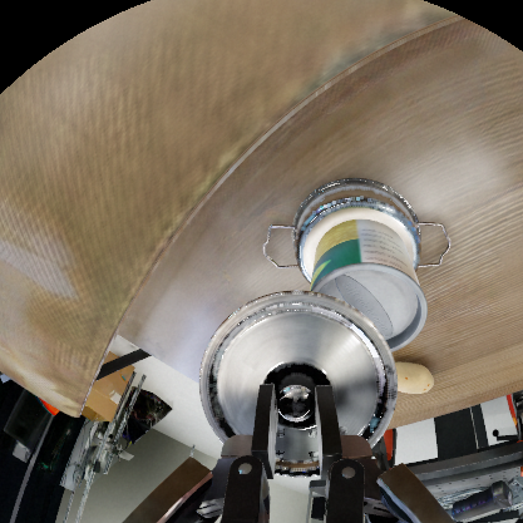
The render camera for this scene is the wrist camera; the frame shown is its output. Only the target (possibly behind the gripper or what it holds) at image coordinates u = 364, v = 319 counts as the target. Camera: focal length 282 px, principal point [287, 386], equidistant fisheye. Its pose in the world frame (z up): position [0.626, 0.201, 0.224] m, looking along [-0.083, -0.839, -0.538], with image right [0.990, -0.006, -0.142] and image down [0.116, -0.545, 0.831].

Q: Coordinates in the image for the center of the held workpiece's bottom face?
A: [297, 393]
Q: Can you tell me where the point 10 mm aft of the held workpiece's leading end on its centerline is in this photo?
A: [296, 401]
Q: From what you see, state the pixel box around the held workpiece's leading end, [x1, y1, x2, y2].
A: [215, 306, 382, 463]
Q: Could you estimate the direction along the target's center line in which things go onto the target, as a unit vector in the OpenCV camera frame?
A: [0.14, -0.83, 0.54]
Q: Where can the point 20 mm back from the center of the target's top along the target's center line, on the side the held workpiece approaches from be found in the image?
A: [365, 347]
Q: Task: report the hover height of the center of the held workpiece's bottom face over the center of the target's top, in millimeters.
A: 41 mm
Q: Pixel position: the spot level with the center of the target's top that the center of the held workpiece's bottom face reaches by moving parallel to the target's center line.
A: [306, 333]
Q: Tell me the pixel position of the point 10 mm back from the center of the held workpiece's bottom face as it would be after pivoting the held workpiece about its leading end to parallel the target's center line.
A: [294, 411]
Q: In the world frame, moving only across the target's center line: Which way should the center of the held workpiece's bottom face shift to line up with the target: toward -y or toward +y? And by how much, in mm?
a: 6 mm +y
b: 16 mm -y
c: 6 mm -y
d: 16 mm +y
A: d
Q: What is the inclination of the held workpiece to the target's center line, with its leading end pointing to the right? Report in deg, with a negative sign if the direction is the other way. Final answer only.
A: -5
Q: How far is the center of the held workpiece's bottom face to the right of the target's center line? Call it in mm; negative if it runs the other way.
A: -32
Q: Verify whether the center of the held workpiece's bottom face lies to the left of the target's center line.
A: yes
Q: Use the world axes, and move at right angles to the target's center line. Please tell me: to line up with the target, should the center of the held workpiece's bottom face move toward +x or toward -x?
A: +x
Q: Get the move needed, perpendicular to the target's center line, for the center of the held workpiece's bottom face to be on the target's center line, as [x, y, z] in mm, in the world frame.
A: [30.4, 15.9, 0.0]
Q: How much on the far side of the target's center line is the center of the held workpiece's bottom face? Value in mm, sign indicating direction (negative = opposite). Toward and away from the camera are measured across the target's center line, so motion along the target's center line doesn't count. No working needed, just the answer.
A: 13
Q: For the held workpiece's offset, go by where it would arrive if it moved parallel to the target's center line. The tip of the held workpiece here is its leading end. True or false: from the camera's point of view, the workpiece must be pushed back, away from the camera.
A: False
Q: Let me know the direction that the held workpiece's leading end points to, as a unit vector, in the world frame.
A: [-0.04, -0.59, -0.80]
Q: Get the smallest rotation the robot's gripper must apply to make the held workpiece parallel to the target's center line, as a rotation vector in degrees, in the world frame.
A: [36, -2, 0]
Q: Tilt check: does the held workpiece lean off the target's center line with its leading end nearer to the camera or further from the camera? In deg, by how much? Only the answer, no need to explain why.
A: further, 36°
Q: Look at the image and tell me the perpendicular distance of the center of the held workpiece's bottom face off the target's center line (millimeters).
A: 34 mm
